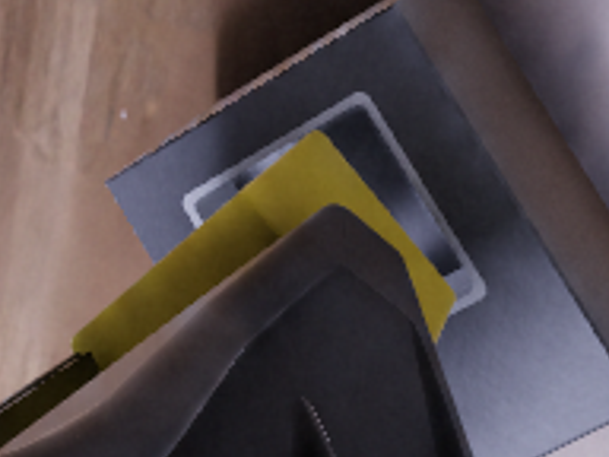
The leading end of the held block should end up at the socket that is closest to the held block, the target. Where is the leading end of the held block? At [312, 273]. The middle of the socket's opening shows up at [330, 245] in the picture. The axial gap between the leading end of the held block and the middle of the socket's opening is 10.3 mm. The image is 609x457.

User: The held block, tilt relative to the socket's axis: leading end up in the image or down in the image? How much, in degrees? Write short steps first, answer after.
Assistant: Leading end at [312, 273]
10 mm back along its center line: [283, 309]
If it were straight, that would be at [283, 312]
The difference has a component of 2.8 px up in the image
At about 9.01 px/mm, that's 2.8 / 9.01 = 0.3 mm
Its tail end leans asin(0.3 / 10) = 2° that way, so its leading end points down in the image
Final answer: 2° down

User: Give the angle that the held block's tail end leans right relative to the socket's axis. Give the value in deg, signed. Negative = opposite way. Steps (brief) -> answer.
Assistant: Leading end at [312, 273]
10 mm back along its center line: [283, 309]
If it were straight, that would be at [283, 312]
The difference has a component of 0.5 px left
At about 8.91 px/mm, that's 0.5 / 8.91 = 0.1 mm
Its tail end leans asin(0.1 / 10) = 1° that way, so its leading end points right
Final answer: -1

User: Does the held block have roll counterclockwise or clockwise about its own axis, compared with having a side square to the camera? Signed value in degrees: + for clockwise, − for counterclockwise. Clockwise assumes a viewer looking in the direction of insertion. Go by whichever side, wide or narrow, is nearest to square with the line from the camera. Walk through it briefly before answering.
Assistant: Across its leading end, its midline runs from [244, 189] to [381, 359]
Square to the camera, that would run from [231, 202] to [394, 347]
So it's rolled about 10° clockwise
Final answer: 10

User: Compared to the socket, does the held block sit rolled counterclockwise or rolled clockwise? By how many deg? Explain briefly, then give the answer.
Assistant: Across its leading end, its midline runs from [244, 189] to [381, 359]
Matched to the socket, that would run from [256, 180] to [368, 368]
So it's rolled about 9° counterclockwise
Final answer: 9° counterclockwise

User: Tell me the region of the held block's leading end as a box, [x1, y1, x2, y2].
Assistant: [170, 123, 461, 422]

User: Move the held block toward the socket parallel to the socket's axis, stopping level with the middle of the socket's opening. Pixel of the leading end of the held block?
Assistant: [337, 239]

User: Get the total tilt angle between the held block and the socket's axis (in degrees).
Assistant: 2
